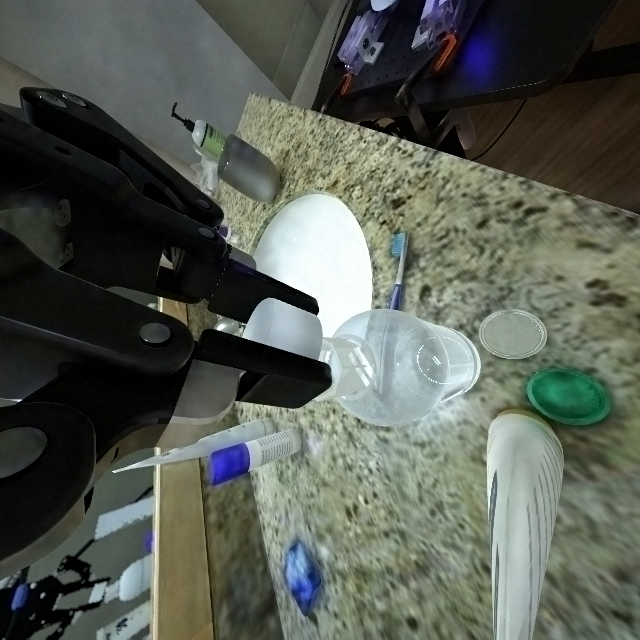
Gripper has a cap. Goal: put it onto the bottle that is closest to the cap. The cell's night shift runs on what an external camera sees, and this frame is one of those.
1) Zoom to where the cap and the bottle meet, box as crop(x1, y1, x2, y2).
crop(210, 230, 400, 420)
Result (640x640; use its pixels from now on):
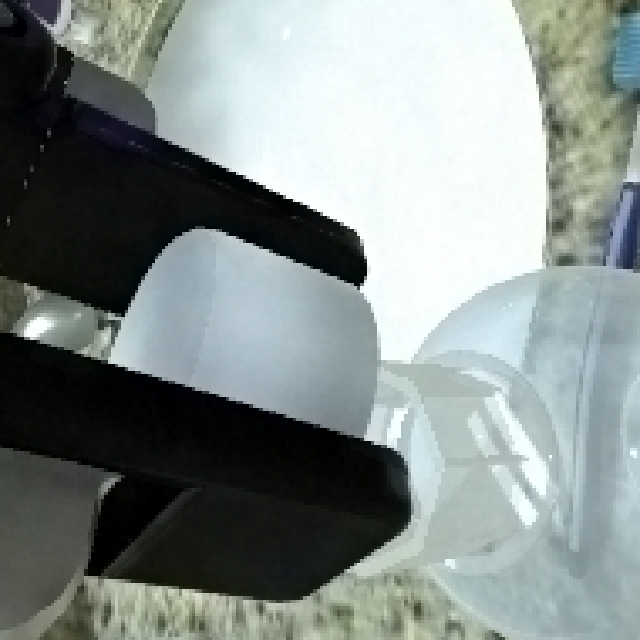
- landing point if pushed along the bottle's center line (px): (330, 403)
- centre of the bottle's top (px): (359, 464)
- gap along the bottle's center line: 4 mm
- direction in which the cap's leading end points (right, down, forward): [0.80, 0.33, 0.51]
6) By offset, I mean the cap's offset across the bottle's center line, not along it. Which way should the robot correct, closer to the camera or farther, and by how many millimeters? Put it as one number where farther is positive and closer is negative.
-5 mm
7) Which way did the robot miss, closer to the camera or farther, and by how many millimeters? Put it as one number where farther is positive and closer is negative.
+5 mm
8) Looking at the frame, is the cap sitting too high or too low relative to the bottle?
Too high
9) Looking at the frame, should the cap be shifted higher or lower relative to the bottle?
Lower
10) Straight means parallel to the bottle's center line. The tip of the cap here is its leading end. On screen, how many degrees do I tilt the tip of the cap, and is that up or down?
13°, up
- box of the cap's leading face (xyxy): [240, 282, 381, 535]
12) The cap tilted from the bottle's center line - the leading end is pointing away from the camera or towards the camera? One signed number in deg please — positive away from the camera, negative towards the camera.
-10
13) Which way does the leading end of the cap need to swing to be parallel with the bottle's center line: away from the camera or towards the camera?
away
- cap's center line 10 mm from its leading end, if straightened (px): (227, 399)
